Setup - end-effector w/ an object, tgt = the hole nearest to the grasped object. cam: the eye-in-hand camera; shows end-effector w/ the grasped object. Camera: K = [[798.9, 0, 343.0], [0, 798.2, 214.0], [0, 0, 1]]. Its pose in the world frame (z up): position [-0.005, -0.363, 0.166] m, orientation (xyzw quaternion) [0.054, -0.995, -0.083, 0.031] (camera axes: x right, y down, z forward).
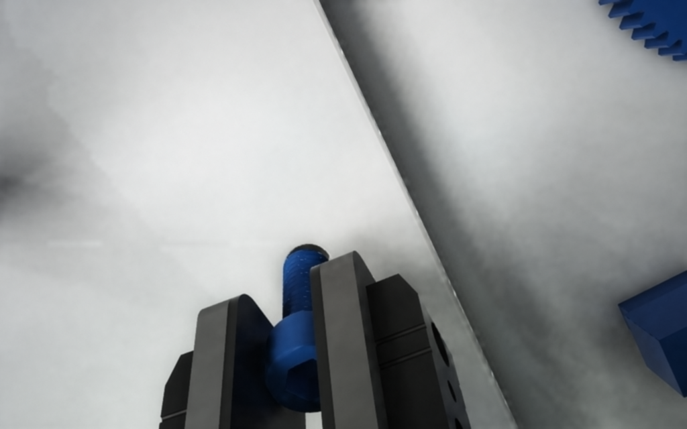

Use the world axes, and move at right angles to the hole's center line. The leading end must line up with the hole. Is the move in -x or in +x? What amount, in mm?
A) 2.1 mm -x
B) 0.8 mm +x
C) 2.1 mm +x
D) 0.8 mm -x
D
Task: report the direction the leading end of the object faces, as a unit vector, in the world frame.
[0.05, -0.35, -0.94]
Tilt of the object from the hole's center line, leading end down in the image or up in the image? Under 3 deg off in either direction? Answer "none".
up
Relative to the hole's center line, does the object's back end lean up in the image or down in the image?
down
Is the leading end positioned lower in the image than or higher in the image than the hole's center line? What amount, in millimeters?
3.1 mm higher
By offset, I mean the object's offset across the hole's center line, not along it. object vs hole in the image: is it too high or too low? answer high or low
high
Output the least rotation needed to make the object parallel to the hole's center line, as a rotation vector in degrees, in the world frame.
[21, 3, 0]
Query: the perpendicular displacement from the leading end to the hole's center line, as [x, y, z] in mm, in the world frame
[-0.8, 3.0, 0.0]
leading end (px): [306, 267]
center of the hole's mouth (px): [308, 267]
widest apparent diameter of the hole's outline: 48 px
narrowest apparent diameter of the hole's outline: 46 px
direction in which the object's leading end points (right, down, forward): [-0.06, -0.51, 0.86]
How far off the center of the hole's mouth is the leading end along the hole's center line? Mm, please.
Unclear from nearly end-on: probably 0 to 16 mm. A look from the side would settle it.
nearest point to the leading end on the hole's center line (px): [309, 285]
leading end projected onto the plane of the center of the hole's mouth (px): [306, 251]
